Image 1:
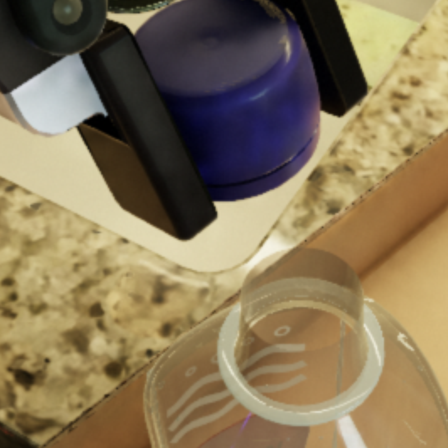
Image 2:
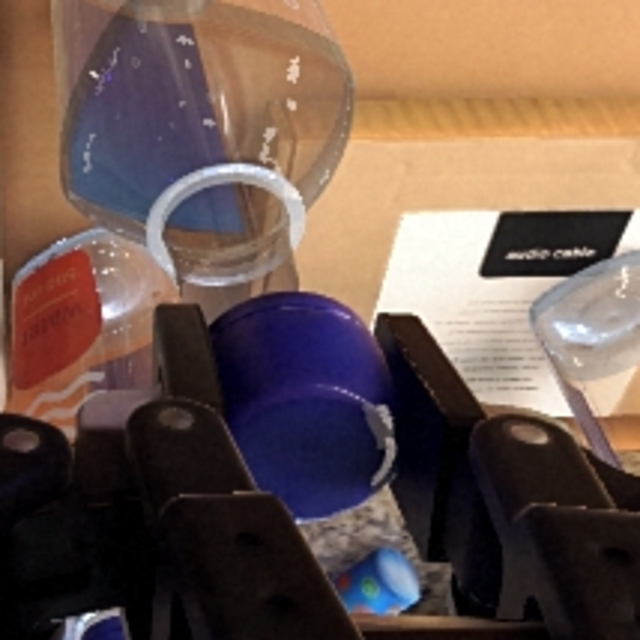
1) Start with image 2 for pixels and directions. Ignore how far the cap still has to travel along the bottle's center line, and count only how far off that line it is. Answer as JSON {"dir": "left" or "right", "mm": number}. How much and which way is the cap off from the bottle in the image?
{"dir": "right", "mm": 4}
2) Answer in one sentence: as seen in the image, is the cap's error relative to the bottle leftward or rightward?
Its error is rightward.
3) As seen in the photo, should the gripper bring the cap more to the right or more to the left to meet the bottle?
It should bring it more to the left.
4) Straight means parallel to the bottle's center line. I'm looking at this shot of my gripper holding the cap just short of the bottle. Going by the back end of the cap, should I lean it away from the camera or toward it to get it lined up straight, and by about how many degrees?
Away from the camera, 9°
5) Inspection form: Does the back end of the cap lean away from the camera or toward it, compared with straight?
The back end leans 9° toward the camera.
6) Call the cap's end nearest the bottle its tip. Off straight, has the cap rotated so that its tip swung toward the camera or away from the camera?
Away from the camera
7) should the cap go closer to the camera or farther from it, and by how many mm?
farther from the camera, 16 mm
